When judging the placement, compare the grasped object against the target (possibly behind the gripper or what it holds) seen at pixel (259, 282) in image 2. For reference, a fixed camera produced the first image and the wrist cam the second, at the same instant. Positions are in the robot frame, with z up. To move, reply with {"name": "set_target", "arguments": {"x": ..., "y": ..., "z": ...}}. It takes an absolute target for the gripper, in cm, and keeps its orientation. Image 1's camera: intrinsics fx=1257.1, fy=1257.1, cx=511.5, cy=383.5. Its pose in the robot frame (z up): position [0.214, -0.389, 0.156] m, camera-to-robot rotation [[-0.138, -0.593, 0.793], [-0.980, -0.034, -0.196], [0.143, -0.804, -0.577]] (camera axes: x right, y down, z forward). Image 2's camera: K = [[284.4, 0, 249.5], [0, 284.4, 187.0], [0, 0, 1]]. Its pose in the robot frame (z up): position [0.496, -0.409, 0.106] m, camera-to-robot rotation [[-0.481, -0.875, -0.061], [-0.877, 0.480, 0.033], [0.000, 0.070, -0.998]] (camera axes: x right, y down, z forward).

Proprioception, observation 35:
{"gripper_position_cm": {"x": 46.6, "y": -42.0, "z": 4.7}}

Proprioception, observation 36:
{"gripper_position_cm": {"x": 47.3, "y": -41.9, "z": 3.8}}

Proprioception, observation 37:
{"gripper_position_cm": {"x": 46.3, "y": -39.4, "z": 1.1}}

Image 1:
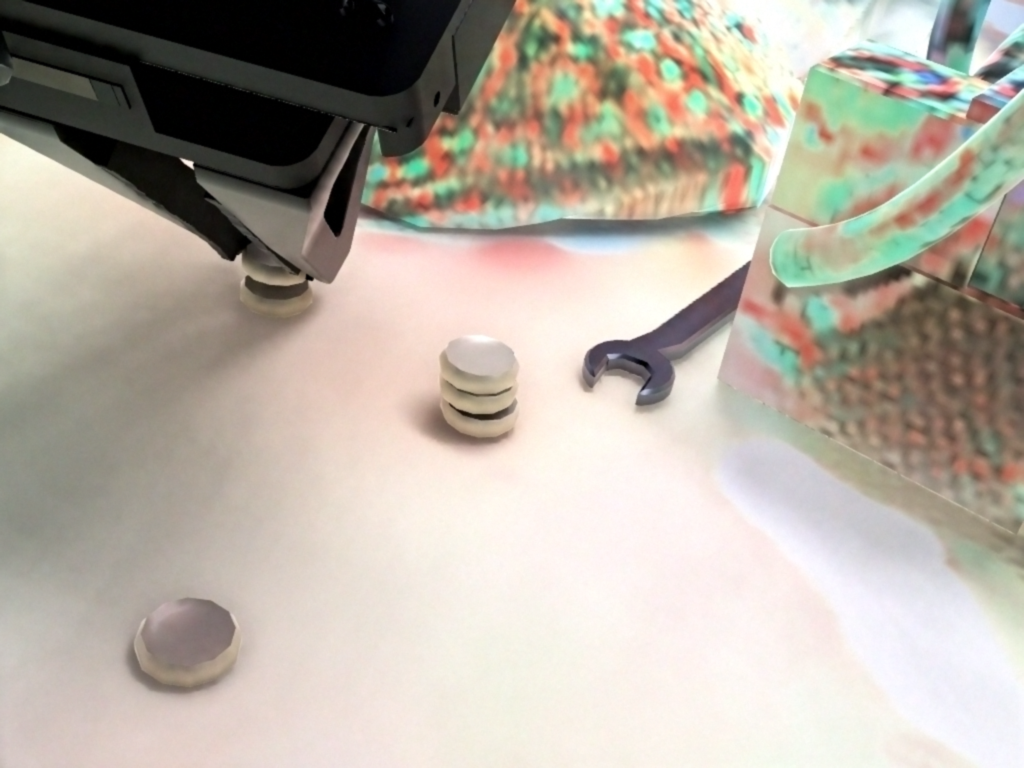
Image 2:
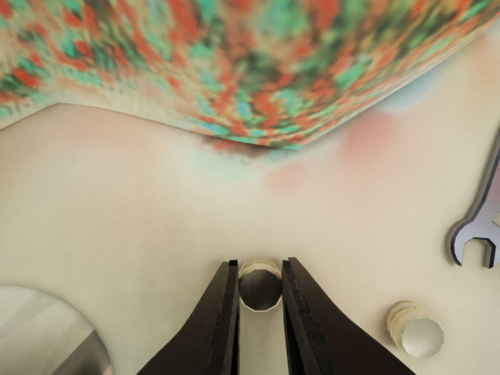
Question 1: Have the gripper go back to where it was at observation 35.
{"name": "set_target", "arguments": {"x": 46.6, "y": -42.0, "z": 4.7}}
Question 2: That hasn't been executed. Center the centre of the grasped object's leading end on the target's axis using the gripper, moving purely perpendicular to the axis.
{"name": "set_target", "arguments": {"x": 46.3, "y": -39.4, "z": 1.1}}
